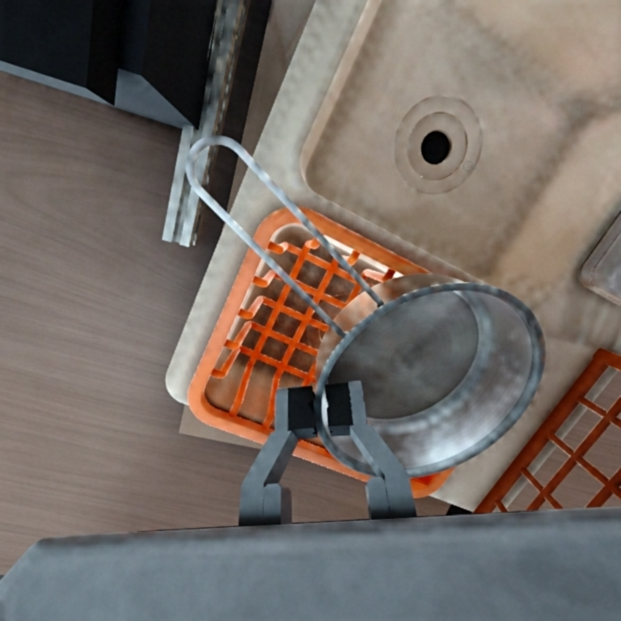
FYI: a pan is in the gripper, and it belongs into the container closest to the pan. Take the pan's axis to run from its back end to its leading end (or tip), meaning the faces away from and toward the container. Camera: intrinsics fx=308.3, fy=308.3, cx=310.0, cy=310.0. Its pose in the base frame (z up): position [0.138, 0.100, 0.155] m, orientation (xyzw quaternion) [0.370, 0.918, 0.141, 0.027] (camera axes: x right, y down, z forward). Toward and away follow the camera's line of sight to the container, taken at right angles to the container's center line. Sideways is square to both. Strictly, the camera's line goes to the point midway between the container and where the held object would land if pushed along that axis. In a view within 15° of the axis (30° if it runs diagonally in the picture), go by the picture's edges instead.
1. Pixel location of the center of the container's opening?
(365, 375)
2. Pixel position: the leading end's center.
(403, 357)
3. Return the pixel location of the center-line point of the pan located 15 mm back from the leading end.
(417, 375)
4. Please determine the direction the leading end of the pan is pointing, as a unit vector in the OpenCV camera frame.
[-0.15, -0.42, 0.90]
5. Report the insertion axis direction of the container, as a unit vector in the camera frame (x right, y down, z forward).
[-0.05, -0.28, 0.96]
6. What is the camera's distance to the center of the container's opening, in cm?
16.9 cm
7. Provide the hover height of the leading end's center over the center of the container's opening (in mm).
8.7
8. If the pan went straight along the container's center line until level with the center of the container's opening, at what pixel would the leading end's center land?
(397, 350)
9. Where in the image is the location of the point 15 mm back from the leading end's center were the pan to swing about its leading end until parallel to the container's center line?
(414, 371)
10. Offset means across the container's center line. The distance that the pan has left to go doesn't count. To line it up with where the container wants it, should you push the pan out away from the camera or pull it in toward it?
Push out
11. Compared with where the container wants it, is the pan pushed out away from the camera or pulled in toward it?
Pulled in
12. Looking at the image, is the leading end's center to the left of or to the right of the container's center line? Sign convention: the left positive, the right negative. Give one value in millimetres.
-21.2
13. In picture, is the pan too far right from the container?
Yes
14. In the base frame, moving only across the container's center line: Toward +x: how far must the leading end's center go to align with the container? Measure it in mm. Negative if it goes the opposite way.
21.4
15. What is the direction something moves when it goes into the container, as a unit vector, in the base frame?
[0.00, 0.00, -1.00]
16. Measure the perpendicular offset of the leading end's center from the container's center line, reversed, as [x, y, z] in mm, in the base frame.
[21.4, -1.3, 0.0]
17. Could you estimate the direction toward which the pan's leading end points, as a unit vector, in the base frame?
[-0.03, -0.17, -0.98]
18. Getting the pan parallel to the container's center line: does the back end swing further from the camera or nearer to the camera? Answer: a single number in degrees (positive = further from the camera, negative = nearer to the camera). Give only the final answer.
-10
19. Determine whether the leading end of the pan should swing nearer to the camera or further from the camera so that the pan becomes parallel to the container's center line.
further
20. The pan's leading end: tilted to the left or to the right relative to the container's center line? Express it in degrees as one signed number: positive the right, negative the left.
0
